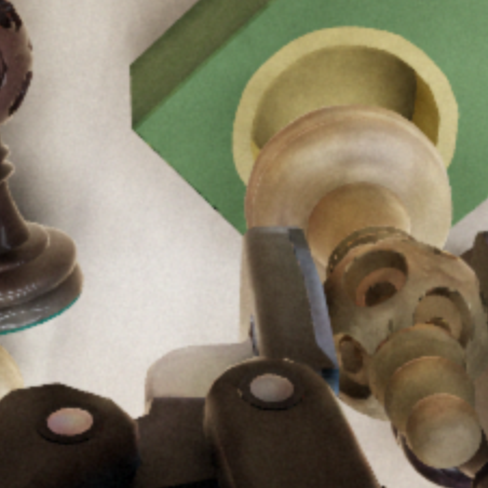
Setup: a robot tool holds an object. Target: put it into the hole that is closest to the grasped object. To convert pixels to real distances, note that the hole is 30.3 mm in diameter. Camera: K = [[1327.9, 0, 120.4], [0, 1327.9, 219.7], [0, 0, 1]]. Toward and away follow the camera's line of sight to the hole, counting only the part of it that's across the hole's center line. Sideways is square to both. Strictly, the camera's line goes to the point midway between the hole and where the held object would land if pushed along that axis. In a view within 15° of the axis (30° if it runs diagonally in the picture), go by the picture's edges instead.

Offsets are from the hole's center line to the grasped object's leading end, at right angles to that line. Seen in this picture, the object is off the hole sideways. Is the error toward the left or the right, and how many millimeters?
Toward the left, 3.8 mm

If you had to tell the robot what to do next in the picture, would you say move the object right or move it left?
I'd say move it right.

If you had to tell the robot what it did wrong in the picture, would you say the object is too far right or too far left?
I'd say it's too far left.
